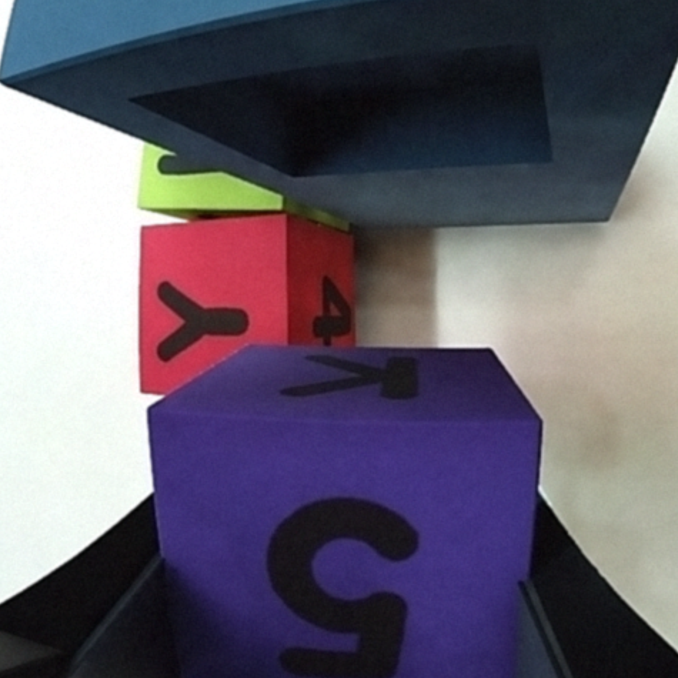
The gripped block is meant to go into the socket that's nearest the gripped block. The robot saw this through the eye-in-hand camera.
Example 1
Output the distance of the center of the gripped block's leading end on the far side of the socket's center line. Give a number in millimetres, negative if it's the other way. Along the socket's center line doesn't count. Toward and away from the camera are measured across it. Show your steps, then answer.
Leading end at [356, 374], socket at [373, 131]
Gap along the axis ≈ 36.5 mm
Pushed straight in, it lands at [358, 150]
Its miss has a component of 19.3 px away from the camera
Scale that way ≈ 1.73 px/mm
Offset = 19.3 / 1.73 = 11.2 mm
Answer: 11.2
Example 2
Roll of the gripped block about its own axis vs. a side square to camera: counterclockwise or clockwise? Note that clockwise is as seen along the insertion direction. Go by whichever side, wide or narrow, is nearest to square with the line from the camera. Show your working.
Across its leading end, its midline runs from [207, 367] to [511, 374]
Square to the camera, that would run from [203, 370] to [508, 371]
So it's rolled about 5° counterclockwise
Answer: Counterclockwise
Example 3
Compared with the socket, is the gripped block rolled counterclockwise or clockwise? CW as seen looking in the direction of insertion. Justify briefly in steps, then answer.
Across its leading end, its midline runs from [207, 367] to [511, 374]
Matched to the socket, that would run from [223, 360] to [513, 383]
So it's rolled about 15° clockwise
Answer: Clockwise
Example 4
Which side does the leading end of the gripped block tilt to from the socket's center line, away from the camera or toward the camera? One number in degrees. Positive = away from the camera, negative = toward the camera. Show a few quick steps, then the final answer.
Leading end at [356, 374]
50 mm back along its center line: [358, 628]
If it were straight, that would be at [357, 645]
The difference has a component of 15.5 px away from the camera
At about 2.68 px/mm, that's 15.5 / 2.68 = 5.8 mm
Its tail end leans asin(5.8 / 50) = 7° that way, so its leading end points toward the camera
Answer: -7
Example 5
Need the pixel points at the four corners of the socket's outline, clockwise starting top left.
[125, 99], [536, 43], [553, 162], [293, 177]
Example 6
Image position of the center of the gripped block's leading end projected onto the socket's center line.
[371, 382]
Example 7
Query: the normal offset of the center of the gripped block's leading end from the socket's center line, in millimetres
11.4 mm
